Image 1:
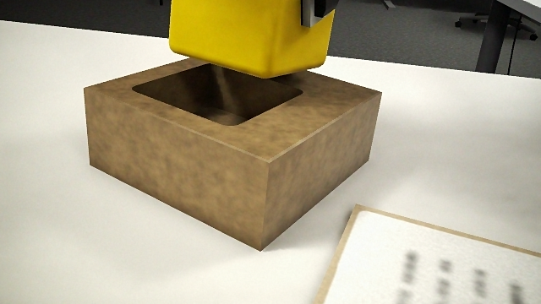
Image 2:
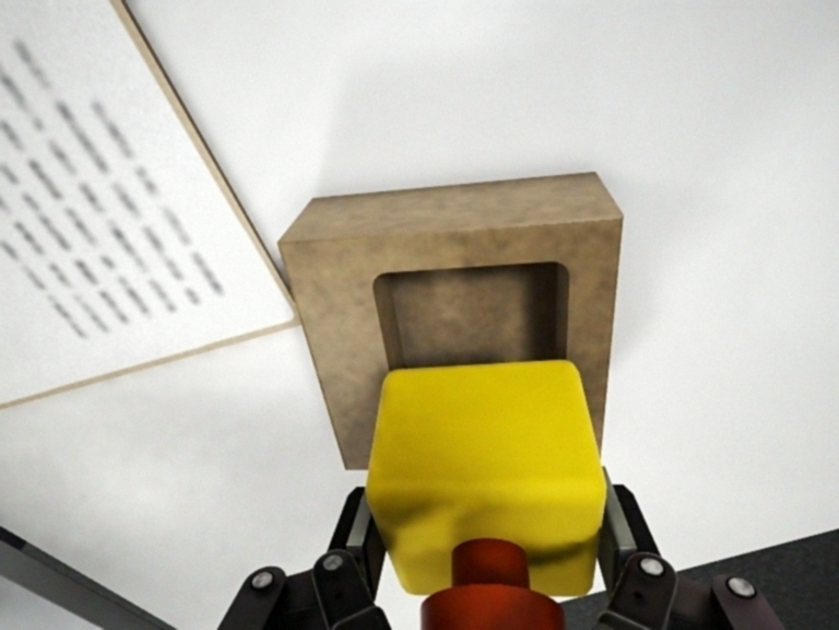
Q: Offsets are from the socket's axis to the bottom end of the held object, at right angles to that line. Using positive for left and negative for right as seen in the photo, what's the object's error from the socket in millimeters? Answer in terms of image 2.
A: -4 mm

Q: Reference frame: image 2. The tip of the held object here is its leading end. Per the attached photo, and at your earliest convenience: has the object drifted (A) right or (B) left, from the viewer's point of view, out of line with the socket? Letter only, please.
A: A

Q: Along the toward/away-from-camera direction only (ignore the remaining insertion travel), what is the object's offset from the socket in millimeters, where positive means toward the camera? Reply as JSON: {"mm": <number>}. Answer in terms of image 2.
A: {"mm": -28}

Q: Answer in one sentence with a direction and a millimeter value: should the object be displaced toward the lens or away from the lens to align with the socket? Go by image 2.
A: It should be displaced 28 mm toward the lens.

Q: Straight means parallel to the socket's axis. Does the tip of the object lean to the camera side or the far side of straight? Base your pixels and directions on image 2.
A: It leans to the camera side, by 6.6°.

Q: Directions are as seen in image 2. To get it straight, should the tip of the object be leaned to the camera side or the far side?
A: Lean it 6.6° to the far side.

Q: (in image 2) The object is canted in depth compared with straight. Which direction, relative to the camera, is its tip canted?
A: Toward the camera
